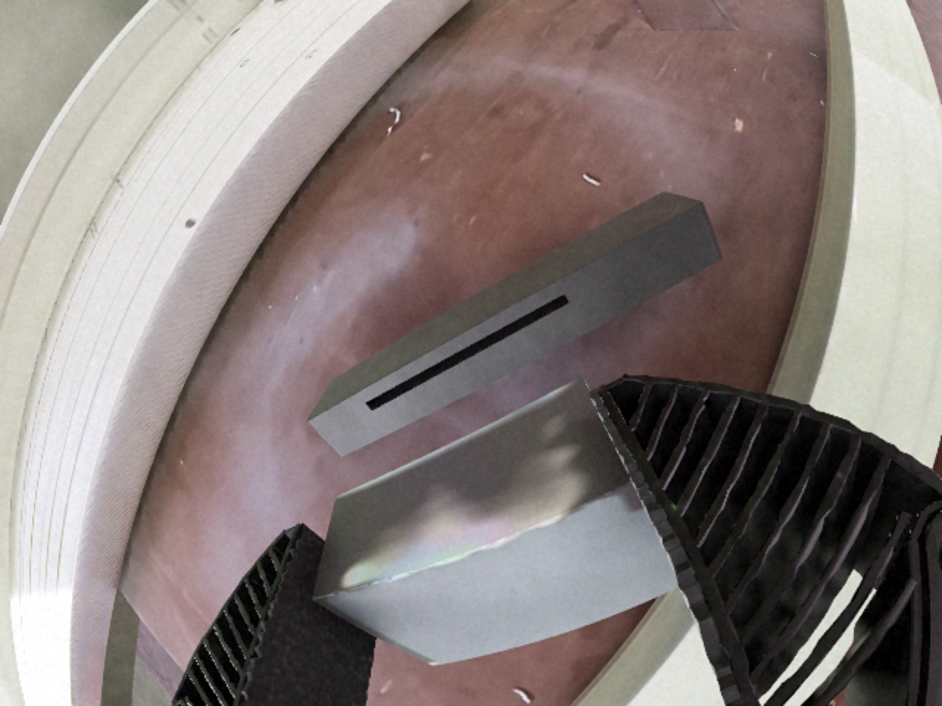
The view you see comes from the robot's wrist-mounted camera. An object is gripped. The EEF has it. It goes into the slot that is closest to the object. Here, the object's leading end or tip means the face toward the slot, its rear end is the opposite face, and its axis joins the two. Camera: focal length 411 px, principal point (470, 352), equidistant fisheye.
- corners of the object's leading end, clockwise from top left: (336, 495), (581, 374), (586, 383), (342, 501)
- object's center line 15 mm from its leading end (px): (445, 508)
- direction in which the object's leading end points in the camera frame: [-0.02, -0.46, 0.89]
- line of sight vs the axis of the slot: 28°
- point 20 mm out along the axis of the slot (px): (453, 404)
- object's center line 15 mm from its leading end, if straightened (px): (439, 507)
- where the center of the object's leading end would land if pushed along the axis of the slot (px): (456, 376)
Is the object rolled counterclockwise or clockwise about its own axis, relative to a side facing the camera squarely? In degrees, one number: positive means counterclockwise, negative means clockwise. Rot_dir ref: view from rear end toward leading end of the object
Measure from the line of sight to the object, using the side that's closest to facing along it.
36
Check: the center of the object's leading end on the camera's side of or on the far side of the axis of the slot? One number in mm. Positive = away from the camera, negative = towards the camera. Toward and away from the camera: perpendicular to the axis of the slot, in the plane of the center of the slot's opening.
5.2
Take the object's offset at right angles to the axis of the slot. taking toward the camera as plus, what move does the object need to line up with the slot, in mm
+5.2 mm
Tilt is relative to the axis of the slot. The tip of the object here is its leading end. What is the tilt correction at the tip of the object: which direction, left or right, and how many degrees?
Right, 3°
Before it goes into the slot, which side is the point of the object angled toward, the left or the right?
It's angled toward the left.
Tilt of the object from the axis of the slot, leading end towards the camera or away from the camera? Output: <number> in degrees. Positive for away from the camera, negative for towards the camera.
0
